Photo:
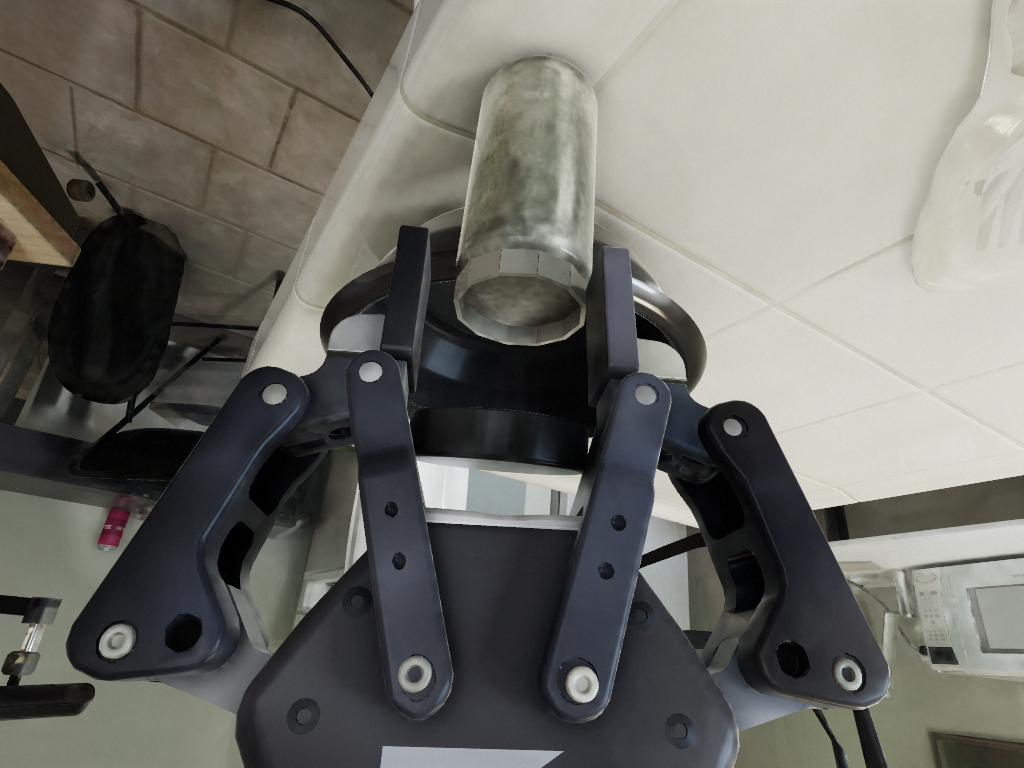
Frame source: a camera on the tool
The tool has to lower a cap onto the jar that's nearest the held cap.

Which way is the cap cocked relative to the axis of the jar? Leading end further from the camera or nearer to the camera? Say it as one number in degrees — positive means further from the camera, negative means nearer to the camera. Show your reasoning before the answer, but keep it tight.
If it were straight, the cap would be seen about 68° from end-on
It's seen about 82° from end-on
Its tail end leans 82 - 68 = 14° further from the camera, so its leading end points nearer to the camera
Answer: -14

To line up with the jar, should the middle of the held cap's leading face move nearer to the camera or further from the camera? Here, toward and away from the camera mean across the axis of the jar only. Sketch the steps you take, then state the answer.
Leading end at [500, 422], jar at [519, 312]
Gap along the axis ≈ 37.0 mm
Pushed straight on, it lands at [512, 299]
Its miss has a component of 12.1 px nearer to the camera
Scale that way ≈ 1.95 px/mm
Offset = 12.1 / 1.95 = 6.2 mm
Answer: further
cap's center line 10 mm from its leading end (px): [496, 462]
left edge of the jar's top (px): [453, 306]
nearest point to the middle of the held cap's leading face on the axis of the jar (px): [509, 432]
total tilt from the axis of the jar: 14°
